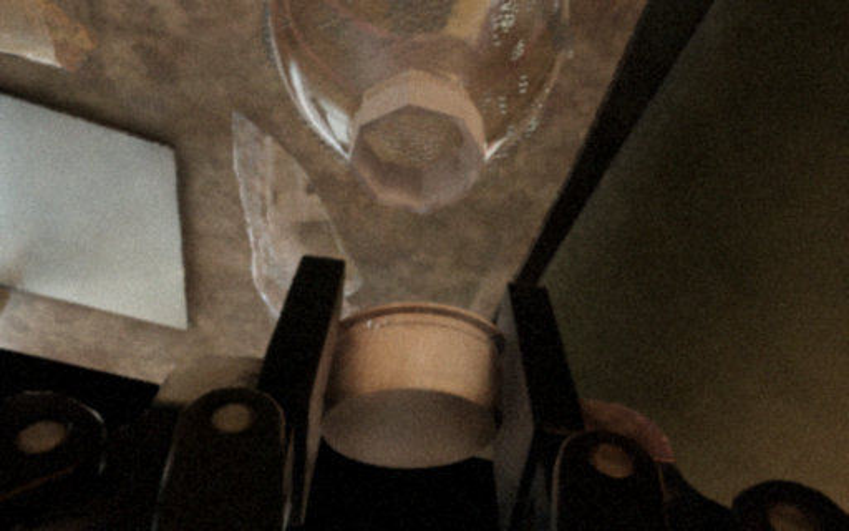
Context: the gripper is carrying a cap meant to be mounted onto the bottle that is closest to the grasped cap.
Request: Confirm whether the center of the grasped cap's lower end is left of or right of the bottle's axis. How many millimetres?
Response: 0 mm

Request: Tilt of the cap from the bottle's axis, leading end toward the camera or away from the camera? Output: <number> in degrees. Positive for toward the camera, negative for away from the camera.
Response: 5

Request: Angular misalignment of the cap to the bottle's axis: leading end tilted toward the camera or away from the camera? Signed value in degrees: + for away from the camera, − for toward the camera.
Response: -5

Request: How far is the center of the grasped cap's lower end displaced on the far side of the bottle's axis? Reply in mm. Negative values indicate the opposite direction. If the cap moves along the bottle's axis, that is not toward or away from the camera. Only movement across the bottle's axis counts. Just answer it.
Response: 14

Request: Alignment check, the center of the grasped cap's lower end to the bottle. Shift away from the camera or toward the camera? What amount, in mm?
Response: Toward, 14 mm

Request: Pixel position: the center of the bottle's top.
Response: (415, 162)

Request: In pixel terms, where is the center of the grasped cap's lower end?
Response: (414, 354)

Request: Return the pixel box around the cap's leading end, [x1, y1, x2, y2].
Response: [320, 299, 507, 399]

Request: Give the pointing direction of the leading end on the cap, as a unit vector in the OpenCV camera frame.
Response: [0.00, -0.78, 0.63]

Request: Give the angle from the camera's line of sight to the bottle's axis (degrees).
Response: 38°

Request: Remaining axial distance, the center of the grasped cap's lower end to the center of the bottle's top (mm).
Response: 33 mm

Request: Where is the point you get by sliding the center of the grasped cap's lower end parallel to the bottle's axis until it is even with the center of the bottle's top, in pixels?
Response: (415, 218)

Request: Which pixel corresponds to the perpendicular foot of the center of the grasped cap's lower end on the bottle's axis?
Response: (414, 298)
